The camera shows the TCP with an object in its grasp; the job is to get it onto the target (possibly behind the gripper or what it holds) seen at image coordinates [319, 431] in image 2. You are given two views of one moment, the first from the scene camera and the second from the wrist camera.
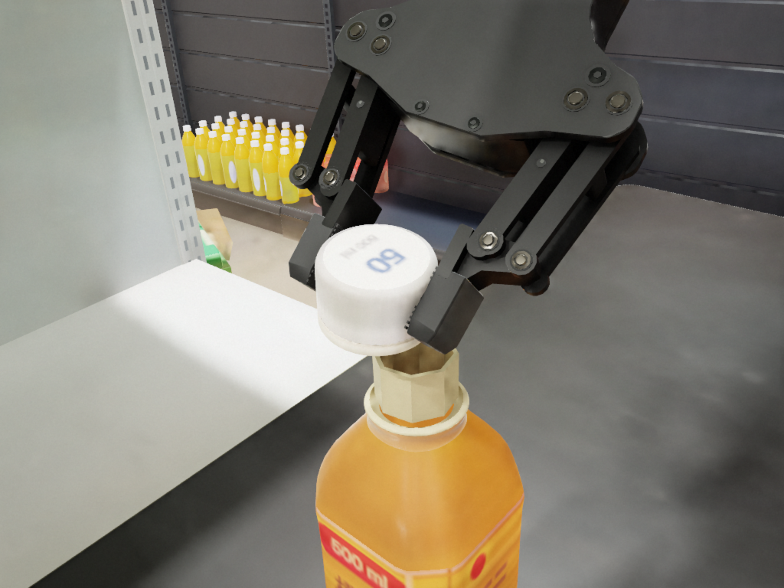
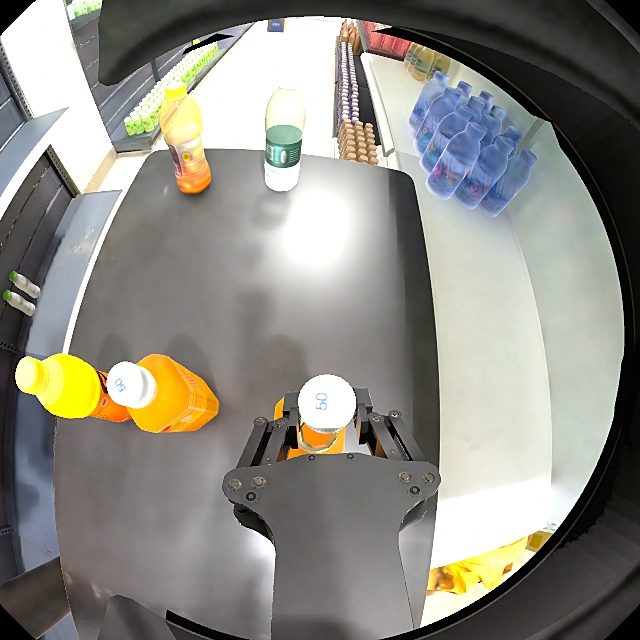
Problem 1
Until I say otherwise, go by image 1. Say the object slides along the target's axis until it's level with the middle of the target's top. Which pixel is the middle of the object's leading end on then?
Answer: [379, 374]

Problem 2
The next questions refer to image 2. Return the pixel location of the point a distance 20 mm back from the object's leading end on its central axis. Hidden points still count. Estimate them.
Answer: [327, 402]

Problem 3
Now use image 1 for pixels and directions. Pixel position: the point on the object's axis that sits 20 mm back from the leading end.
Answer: [376, 257]

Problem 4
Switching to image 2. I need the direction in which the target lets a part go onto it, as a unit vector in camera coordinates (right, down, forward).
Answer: [-0.14, 0.34, 0.93]

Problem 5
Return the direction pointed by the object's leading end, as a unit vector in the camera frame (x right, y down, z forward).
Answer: [0.01, 0.44, 0.90]

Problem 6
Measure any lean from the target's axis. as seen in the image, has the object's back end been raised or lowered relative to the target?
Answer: it's been raised.

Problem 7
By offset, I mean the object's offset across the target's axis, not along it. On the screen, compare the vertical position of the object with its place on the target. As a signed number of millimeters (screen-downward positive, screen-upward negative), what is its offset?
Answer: -15 mm

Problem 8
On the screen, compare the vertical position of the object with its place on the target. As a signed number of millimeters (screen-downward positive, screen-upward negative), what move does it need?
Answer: +15 mm

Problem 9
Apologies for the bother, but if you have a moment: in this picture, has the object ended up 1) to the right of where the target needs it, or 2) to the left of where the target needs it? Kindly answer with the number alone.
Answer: 1

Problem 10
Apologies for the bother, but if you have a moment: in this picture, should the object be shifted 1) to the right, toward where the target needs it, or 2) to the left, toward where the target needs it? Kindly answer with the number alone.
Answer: 2

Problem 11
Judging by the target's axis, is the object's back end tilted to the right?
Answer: no

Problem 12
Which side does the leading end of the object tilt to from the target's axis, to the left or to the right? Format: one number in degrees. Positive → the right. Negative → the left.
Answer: 8.7

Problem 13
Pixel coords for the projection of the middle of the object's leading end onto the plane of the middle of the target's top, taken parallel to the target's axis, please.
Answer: [321, 409]

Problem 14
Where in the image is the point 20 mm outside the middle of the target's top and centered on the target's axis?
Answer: [324, 432]

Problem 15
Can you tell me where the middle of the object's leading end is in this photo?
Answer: [326, 407]

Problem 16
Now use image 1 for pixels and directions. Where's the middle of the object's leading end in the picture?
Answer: [376, 315]

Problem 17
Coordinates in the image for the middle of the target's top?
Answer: [414, 351]
